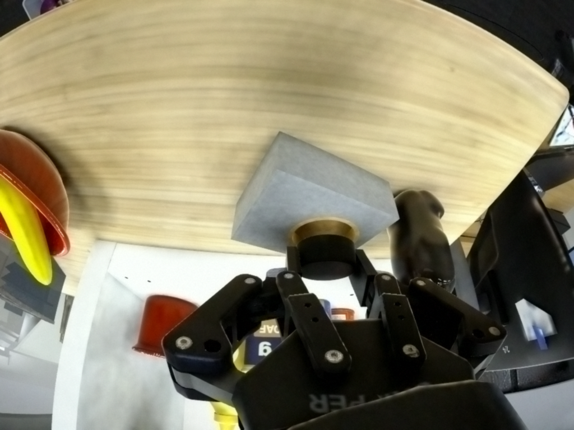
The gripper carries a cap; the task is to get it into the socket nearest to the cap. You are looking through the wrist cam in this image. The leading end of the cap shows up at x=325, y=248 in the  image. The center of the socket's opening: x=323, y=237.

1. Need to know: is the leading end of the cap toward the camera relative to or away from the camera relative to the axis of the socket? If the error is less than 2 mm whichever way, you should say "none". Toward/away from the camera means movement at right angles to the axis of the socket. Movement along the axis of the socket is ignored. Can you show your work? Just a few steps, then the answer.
Leading end at x=325, y=248, socket at x=323, y=237
Gap along the axis ≈ 11.6 mm
Pushed straight in, it lands at x=324, y=233
Its miss has a component of 4.7 px toward the camera
Scale that way ≈ 0.75 px/mm
Offset = 4.7 / 0.75 = 6.3 mm
Answer: Toward
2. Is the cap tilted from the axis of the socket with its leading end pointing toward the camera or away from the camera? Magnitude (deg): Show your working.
Leading end at x=325, y=248
10 mm back along its center line: x=325, y=262
If it were straight, that would be at x=326, y=261
The difference has a component of 0.4 px away from the camera
At about 0.67 px/mm, that's 0.4 / 0.67 = 0.6 mm
Its rear end leans asin(0.6 / 10) = 3° that way, so its leading end points toward the camera
Answer: 3° toward
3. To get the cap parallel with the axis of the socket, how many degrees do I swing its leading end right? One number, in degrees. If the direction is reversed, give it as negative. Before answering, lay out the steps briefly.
Leading end at x=325, y=248
10 mm back along its center line: x=325, y=262
If it were straight, that would be at x=326, y=261
The difference has a component of 0.4 px left
At about 1.57 px/mm, that's 0.4 / 1.57 = 0.3 mm
Its rear end leans asin(0.3 / 10) = 2° that way, so its leading end points right
Answer: -2
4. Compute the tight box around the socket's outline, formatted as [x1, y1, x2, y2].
[292, 219, 355, 252]
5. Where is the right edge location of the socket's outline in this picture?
x=355, y=235
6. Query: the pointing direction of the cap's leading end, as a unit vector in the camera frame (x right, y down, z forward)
[0.03, -0.84, 0.54]
